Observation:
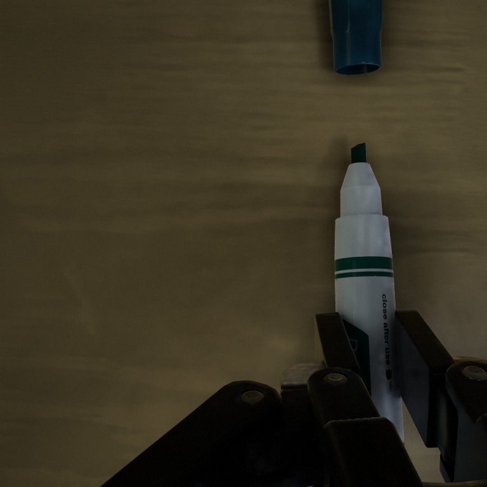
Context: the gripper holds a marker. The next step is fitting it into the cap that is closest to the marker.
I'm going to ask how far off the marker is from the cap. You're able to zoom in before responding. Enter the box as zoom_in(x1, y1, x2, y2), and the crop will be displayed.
zoom_in(227, 20, 487, 280)
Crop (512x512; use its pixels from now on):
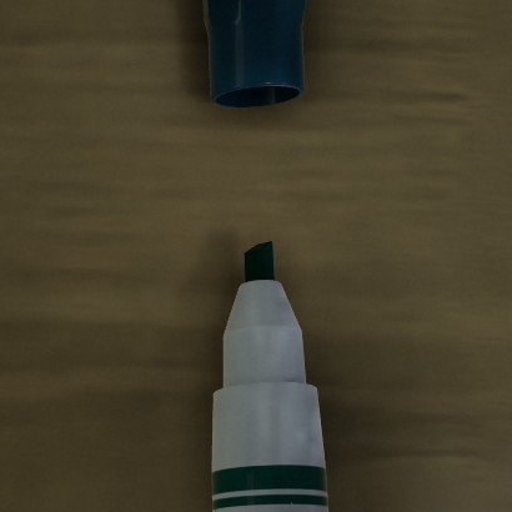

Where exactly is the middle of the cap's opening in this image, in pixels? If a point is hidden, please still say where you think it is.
(257, 96)

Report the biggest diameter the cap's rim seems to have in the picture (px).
84

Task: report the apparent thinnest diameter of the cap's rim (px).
19

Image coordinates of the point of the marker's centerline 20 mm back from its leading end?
(265, 364)

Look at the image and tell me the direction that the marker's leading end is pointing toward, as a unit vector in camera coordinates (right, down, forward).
[-0.01, -0.99, 0.15]

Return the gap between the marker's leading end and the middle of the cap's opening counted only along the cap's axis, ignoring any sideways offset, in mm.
22.7

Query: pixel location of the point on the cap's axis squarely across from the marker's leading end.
(262, 241)

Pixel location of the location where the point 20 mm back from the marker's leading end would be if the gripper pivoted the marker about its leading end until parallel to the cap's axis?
(265, 367)

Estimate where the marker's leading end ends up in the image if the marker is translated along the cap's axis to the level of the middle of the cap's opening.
(255, 94)

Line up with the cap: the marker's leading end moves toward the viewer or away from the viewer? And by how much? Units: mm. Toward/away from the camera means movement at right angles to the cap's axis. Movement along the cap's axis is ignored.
1.6 mm away

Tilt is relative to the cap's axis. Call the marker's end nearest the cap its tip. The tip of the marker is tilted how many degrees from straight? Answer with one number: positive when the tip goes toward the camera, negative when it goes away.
-12°

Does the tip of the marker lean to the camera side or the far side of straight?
It leans to the far side, by 12°.
